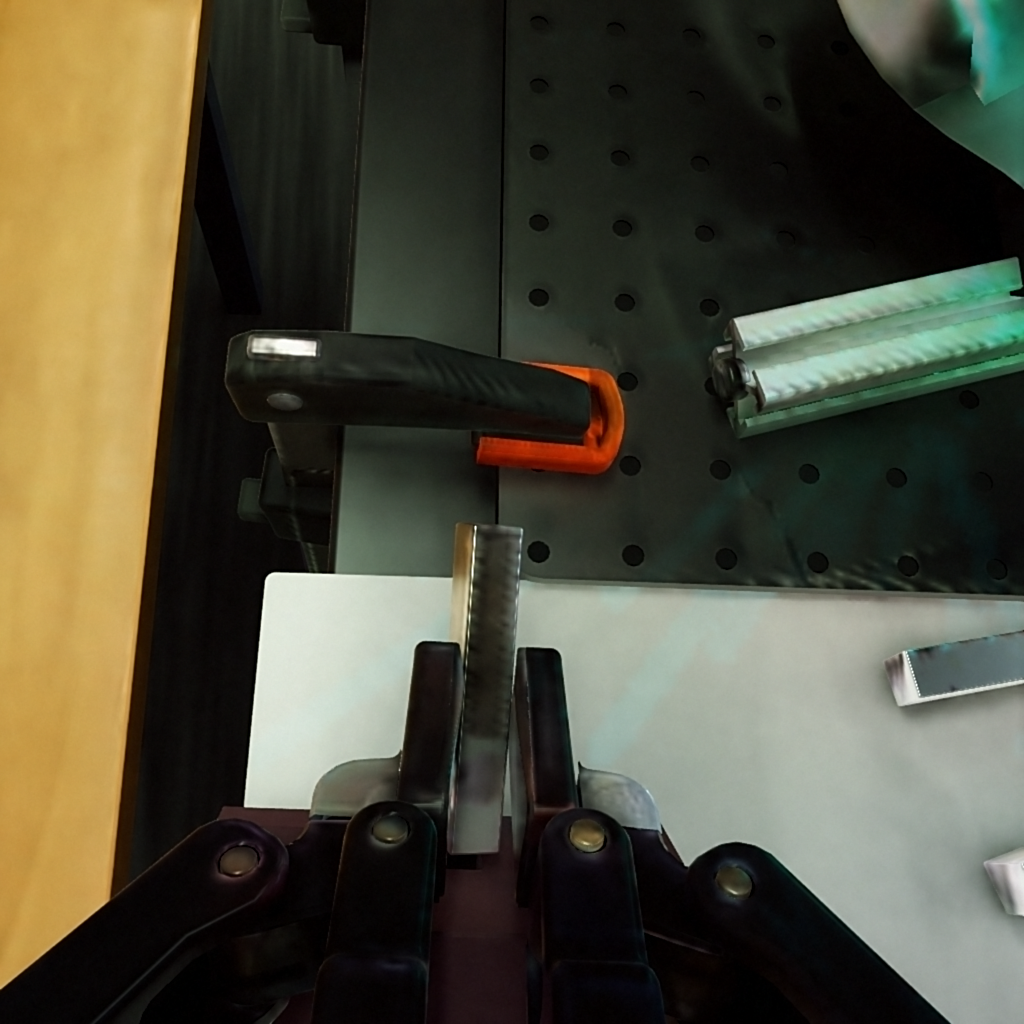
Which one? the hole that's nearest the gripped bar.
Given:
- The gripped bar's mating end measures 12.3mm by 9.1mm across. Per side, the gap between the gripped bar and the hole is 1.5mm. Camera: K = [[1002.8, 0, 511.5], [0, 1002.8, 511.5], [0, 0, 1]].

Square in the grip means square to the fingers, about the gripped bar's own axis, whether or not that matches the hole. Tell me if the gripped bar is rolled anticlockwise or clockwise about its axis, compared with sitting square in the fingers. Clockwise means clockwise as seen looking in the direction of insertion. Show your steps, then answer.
Across its leading end, its midline runs from (442, 846) to (491, 844)
Square in the fingers, that would run from (441, 843) to (492, 846)
So it's rolled about 14° anticlockwise
Final answer: anticlockwise
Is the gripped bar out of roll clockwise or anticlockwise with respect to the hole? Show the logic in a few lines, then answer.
Across its leading end, its midline runs from (442, 846) to (491, 844)
Matched to the hole, that would run from (441, 844) to (492, 845)
So it's rolled about 11° anticlockwise
Final answer: anticlockwise
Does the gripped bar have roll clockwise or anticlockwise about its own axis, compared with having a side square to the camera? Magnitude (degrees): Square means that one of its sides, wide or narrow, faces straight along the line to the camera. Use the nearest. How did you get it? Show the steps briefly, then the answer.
Across its leading end, its midline runs from (442, 846) to (491, 844)
Square to the camera, that would run from (441, 843) to (492, 846)
So it's rolled about 16° anticlockwise
Final answer: 16° anticlockwise
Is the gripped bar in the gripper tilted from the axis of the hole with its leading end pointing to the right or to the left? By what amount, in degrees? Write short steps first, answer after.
Leading end at (467, 845)
50 mm back along its center line: (486, 565)
If it were straight, that would be at (487, 568)
The difference has a component of 1.7 px to the left
At about 5.72 px/mm, that's 1.7 / 5.72 = 0.3 mm
Its tail end leans asin(0.3 / 50) = 0° that way
Final answer: 0°
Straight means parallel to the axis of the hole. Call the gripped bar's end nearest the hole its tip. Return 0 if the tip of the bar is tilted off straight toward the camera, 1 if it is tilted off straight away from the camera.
0
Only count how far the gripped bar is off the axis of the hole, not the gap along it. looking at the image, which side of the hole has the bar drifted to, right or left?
right
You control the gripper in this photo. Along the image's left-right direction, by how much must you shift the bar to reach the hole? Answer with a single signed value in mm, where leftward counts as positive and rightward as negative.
+3.5 mm
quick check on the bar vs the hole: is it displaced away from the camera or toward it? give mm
toward the camera, 4.8 mm
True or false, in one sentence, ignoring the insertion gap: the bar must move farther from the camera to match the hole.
True, it must move farther from the camera.
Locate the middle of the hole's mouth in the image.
(447, 849)
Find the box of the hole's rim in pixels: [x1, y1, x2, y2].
[414, 830, 483, 870]
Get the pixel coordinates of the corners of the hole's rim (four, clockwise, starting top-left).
(414, 830), (478, 832), (483, 870), (414, 868)
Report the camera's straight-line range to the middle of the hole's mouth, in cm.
19.4 cm
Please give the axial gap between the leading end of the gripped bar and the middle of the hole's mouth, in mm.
3.3
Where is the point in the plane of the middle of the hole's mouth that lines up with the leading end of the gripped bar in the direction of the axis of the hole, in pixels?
(465, 862)
